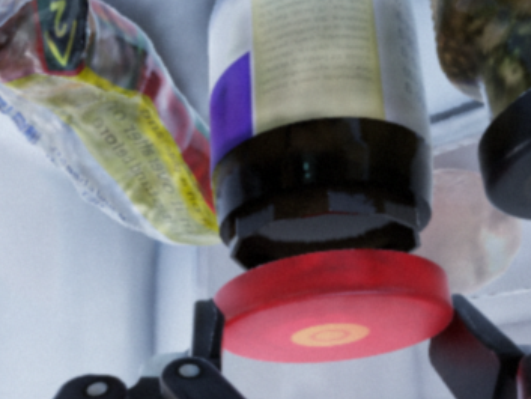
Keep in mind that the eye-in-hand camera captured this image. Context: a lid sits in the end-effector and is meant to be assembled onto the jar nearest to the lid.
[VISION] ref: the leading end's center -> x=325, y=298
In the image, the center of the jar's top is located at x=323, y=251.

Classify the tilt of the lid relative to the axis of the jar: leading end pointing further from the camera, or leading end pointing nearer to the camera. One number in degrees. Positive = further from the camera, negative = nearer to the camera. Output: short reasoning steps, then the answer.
If it were straight, the lid would be seen about 74° from end-on
It's seen about 70° from end-on
Its rear end leans 74 - 70 = 4° nearer to the camera, so its leading end points further from the camera
=> 4
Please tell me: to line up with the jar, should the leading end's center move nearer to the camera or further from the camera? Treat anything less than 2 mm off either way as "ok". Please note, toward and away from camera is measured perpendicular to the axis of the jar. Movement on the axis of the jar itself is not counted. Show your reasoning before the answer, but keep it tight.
Leading end at x=325, y=298, jar at x=323, y=251
Gap along the axis ≈ 18.2 mm
Pushed straight on, it lands at x=321, y=238
Its miss has a component of 13.7 px nearer to the camera
Scale that way ≈ 1.23 px/mm
Offset = 13.7 / 1.23 = 11.1 mm
=> Further
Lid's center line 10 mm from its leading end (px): x=329, y=332
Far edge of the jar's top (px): x=325, y=280
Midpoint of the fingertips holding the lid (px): x=319, y=322
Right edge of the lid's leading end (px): x=446, y=285
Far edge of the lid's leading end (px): x=328, y=331
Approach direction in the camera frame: [0.00, -0.96, 0.27]
